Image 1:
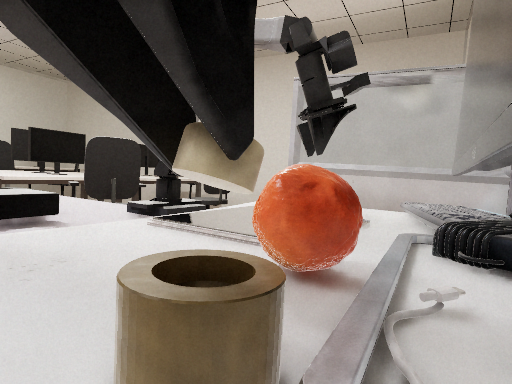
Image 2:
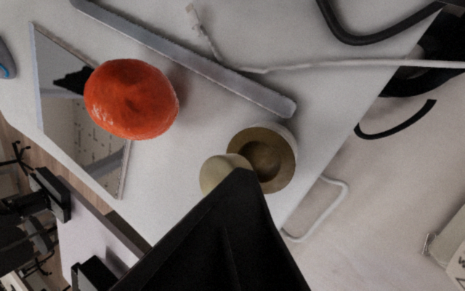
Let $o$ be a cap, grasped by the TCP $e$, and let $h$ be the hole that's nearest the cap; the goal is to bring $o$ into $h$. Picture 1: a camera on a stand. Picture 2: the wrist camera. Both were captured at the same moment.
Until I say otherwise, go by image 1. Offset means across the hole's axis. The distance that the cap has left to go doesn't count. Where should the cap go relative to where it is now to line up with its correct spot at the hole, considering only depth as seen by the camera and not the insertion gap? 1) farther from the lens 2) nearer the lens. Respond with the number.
2
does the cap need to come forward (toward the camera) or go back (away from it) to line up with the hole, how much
forward, 7.0 mm
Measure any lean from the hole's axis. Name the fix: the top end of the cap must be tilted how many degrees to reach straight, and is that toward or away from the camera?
9 degrees toward the camera
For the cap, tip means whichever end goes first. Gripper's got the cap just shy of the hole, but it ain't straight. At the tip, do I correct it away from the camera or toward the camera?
Away
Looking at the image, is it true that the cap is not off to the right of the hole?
No
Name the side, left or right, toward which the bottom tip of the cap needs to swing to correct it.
right
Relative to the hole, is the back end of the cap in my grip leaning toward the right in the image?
Yes
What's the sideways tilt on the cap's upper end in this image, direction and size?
Right, 14°
